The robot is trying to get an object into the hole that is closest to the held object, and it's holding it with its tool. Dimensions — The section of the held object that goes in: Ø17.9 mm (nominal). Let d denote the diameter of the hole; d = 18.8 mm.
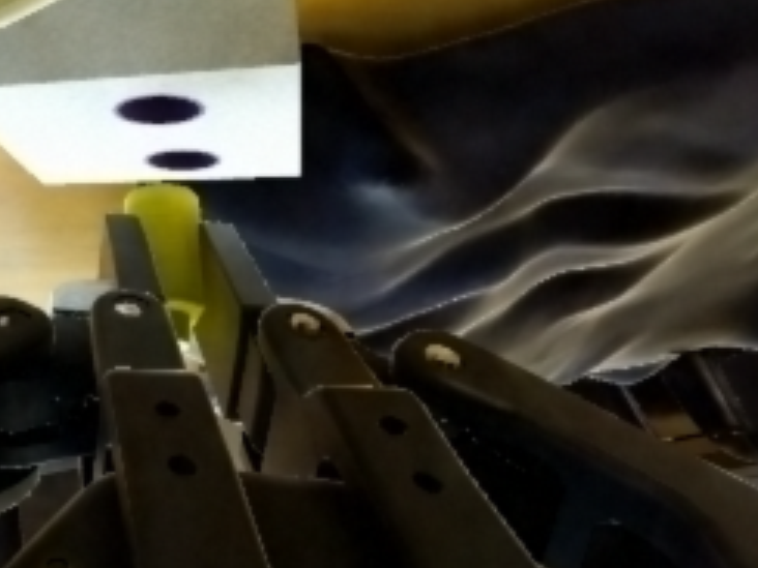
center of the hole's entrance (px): (159, 110)
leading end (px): (161, 200)
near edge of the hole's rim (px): (158, 96)
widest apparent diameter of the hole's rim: 82 px
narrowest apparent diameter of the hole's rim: 27 px
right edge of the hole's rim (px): (200, 110)
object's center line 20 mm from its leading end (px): (164, 287)
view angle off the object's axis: 62.3°
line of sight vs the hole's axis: 70.1°
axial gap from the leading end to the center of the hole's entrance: 21.8 mm
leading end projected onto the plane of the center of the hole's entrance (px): (159, 108)

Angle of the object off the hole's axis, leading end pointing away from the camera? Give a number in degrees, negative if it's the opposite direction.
14.2
